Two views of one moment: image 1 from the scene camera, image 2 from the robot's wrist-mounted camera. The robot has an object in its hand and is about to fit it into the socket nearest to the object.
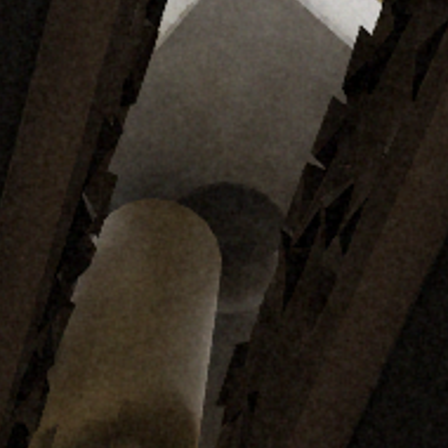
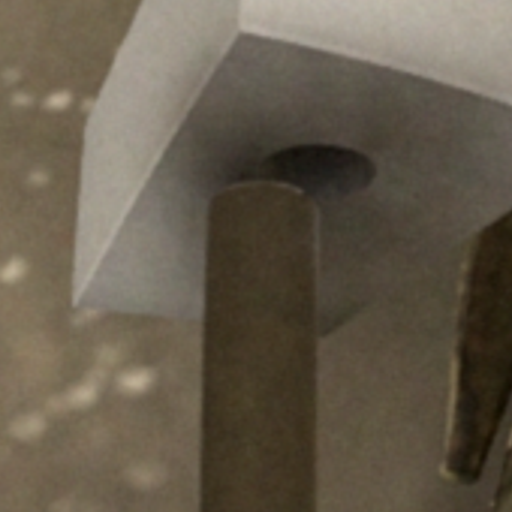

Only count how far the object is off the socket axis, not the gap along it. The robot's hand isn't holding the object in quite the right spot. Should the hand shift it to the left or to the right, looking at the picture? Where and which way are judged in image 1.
It should shift it to the right.
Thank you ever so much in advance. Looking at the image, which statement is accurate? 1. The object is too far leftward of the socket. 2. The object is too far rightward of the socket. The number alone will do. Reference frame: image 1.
1
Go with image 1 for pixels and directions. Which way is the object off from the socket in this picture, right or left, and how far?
Left, 5.2 mm
